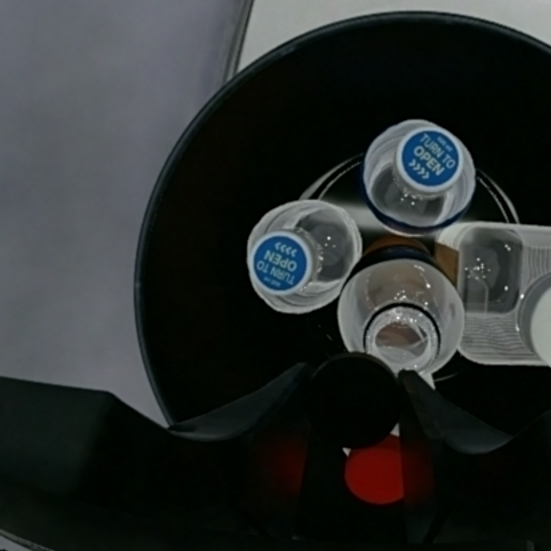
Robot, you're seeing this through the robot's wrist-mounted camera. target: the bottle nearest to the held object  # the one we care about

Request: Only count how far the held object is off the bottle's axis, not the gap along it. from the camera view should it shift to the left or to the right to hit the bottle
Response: to the right

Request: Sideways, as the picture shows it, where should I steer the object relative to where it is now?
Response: Further right
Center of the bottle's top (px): (401, 349)
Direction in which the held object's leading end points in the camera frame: [0.00, -0.04, 1.00]
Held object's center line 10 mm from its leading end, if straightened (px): (351, 408)

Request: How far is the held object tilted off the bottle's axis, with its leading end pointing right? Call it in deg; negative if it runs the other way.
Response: -3

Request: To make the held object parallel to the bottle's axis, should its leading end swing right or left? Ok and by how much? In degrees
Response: 3° right

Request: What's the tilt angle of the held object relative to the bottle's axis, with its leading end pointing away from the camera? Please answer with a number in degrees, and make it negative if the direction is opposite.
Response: +9

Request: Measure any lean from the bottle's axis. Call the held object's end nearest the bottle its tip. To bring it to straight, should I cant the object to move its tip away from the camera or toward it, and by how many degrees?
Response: Tip toward the camera, 9°
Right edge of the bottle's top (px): (435, 354)
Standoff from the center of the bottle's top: 21 mm
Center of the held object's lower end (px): (354, 396)

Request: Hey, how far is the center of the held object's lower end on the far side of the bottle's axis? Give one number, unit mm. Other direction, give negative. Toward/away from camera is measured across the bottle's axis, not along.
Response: +12

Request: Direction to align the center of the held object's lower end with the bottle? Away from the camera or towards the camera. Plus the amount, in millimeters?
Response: 12 mm towards
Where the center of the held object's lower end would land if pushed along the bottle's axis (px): (360, 374)
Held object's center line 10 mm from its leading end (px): (353, 404)
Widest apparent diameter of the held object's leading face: 92 px
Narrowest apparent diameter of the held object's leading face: 87 px
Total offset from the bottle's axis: 18 mm
